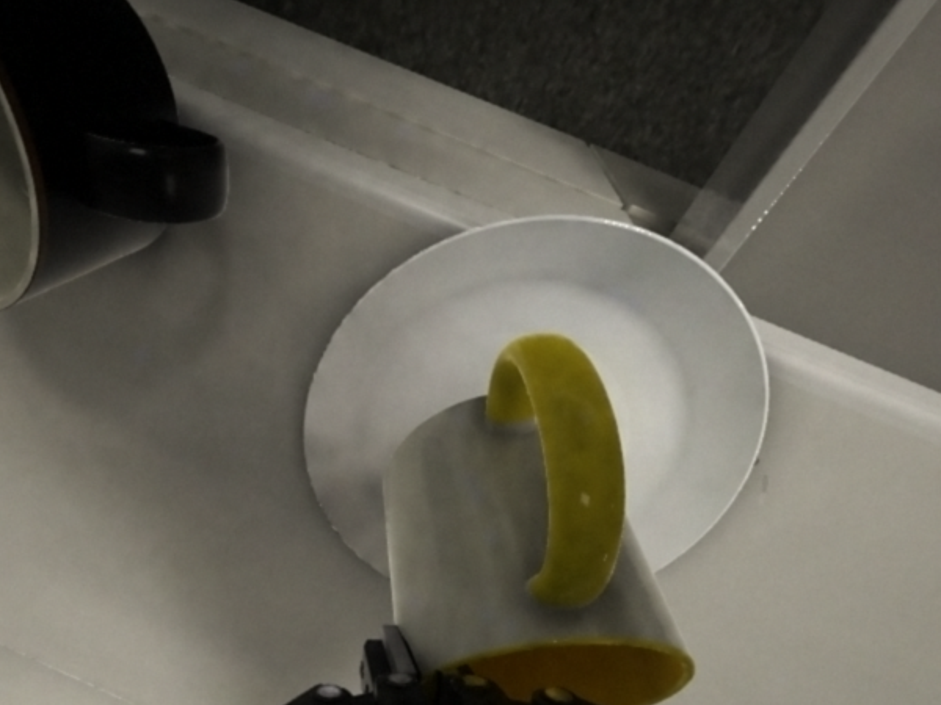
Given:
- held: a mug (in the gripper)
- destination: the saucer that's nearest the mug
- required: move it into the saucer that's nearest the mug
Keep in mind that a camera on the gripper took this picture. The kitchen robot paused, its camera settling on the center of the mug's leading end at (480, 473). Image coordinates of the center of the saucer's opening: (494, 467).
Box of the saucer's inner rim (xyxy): [307, 224, 757, 605]
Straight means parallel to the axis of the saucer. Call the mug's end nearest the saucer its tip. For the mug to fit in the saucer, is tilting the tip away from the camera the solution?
Yes
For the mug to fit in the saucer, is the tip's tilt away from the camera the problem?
No
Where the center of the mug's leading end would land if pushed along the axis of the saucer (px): (486, 439)
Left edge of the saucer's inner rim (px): (308, 455)
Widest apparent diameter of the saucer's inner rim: 454 px
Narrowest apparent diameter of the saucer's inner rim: 373 px
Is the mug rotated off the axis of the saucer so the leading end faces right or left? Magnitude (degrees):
Left, 16.3°
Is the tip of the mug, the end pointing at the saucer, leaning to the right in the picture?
No
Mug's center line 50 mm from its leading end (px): (505, 575)
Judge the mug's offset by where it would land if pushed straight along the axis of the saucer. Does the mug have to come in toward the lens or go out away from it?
out
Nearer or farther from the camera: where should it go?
farther
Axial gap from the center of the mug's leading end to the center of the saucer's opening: 28 mm
